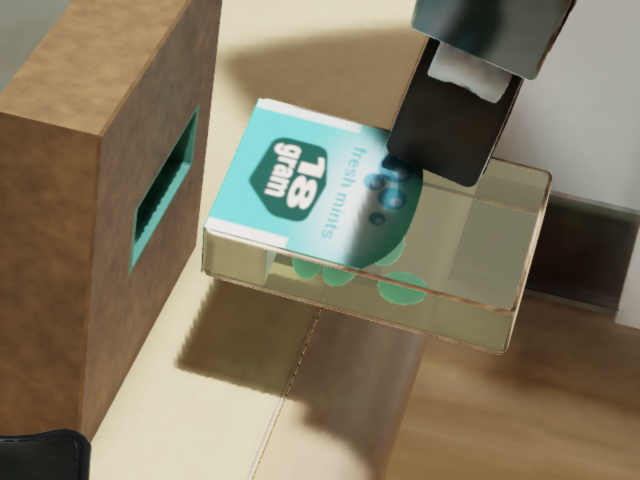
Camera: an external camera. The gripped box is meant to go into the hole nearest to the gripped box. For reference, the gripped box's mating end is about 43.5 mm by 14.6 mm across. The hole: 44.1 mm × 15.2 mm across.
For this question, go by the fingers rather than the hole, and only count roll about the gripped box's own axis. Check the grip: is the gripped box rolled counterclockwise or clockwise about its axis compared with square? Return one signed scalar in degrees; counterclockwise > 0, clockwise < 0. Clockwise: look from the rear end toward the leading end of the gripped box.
16

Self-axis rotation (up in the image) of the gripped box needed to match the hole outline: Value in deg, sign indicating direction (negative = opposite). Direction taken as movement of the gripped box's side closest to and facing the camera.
14

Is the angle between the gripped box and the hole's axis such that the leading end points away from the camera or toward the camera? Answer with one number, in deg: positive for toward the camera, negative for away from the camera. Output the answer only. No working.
0

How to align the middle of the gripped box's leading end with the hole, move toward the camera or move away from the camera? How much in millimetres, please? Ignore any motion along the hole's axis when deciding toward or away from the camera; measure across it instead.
away, 1.2 mm

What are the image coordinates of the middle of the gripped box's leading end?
(230, 183)

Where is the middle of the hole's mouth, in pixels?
(165, 186)

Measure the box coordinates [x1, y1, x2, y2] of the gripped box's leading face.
[200, 95, 259, 275]

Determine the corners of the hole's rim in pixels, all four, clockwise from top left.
(196, 110), (190, 165), (131, 268), (136, 210)

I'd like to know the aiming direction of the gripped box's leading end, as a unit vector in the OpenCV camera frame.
[-0.96, -0.25, 0.13]

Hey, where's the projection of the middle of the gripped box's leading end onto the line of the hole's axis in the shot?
(227, 201)

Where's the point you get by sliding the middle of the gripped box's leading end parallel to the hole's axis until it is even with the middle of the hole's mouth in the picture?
(168, 168)

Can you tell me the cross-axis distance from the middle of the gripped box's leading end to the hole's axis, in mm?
4.2 mm

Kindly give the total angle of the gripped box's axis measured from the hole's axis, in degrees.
1 degree
